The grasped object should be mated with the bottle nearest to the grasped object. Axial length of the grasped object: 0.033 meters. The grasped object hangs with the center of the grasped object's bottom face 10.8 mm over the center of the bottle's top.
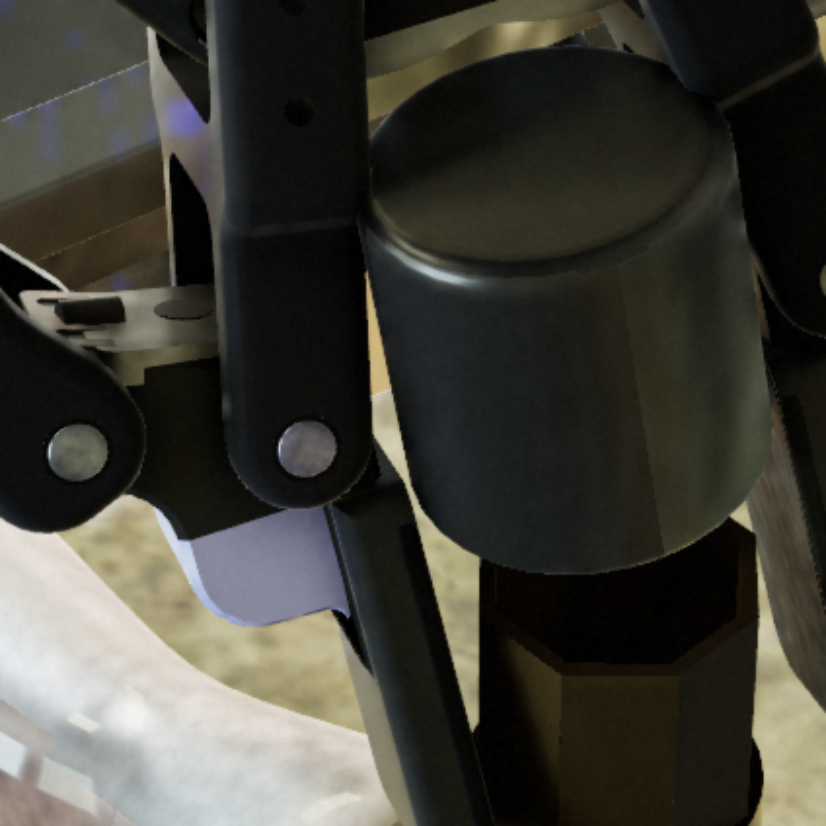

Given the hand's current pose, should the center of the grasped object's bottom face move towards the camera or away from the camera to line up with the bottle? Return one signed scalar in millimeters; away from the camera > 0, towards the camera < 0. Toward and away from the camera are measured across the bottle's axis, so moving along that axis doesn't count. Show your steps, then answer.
Leading end at (592, 459), bottle at (619, 574)
Gap along the axis ≈ 10.8 mm
Pushed straight on, it lands at (590, 549)
Its miss has a component of 24.2 px away from the camera
Scale that way ≈ 8.28 px/mm
Offset = 24.2 / 8.28 = 2.9 mm
So: -2.9

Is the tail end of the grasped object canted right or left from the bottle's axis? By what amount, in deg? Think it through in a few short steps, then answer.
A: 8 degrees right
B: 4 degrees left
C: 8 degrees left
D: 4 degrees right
Leading end at (592, 459)
30 mm back along its center line: (545, 182)
If it were straight, that would be at (599, 190)
The difference has a component of 54.5 px left
At about 12.45 px/mm, that's 54.5 / 12.45 = 4.4 mm
Its tail end leans asin(4.4 / 30) = 8° that way, so its leading end points right
So: C

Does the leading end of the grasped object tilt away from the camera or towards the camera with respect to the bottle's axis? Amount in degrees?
2 degrees towards

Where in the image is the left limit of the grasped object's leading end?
(412, 474)

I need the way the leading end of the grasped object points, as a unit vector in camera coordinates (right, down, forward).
[0.12, 0.74, 0.66]

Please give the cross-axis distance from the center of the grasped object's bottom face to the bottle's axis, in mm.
3.9
